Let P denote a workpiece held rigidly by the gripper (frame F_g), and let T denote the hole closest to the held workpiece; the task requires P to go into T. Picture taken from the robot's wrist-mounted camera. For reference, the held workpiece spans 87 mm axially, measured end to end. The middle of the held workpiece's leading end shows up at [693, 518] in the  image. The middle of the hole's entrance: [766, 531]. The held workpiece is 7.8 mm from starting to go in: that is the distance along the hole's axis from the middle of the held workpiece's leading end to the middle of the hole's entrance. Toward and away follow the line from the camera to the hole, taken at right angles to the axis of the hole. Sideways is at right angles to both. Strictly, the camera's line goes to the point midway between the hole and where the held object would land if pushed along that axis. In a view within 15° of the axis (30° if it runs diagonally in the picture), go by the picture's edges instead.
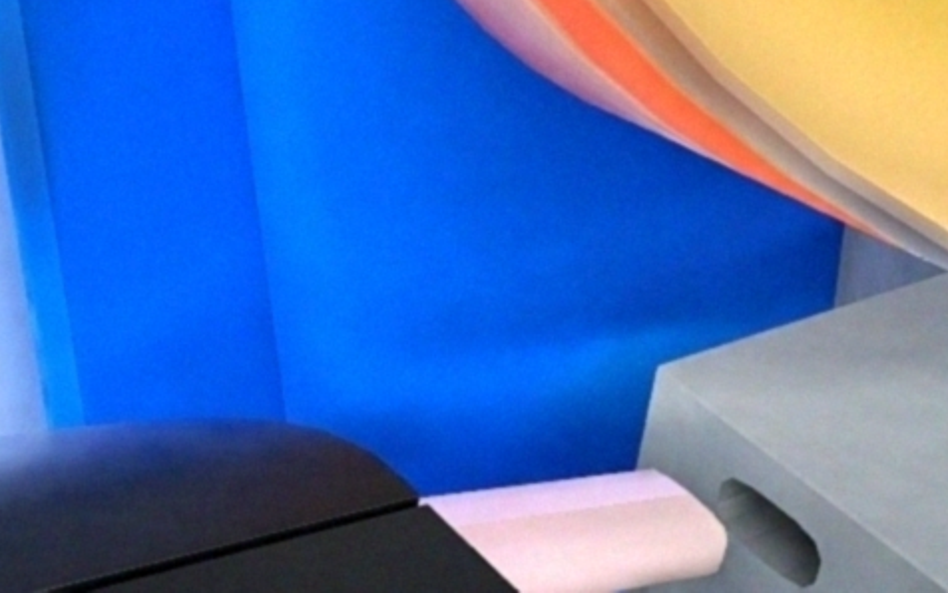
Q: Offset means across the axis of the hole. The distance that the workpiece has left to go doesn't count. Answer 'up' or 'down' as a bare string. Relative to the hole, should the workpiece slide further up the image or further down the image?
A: down

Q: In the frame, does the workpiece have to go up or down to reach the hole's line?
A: It has to go down in the frame.

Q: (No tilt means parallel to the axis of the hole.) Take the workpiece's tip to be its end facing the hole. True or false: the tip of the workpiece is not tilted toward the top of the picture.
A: True

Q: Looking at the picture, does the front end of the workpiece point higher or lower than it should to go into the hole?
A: lower

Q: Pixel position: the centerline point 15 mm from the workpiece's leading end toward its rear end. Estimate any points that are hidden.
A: [561, 538]

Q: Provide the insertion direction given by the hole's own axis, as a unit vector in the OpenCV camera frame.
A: [0.83, -0.17, 0.53]

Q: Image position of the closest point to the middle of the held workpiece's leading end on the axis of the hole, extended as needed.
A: [706, 557]

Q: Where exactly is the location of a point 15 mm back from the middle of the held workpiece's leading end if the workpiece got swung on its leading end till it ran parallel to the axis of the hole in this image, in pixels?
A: [566, 570]

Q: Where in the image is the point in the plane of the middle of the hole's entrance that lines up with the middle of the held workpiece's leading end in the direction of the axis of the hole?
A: [754, 493]
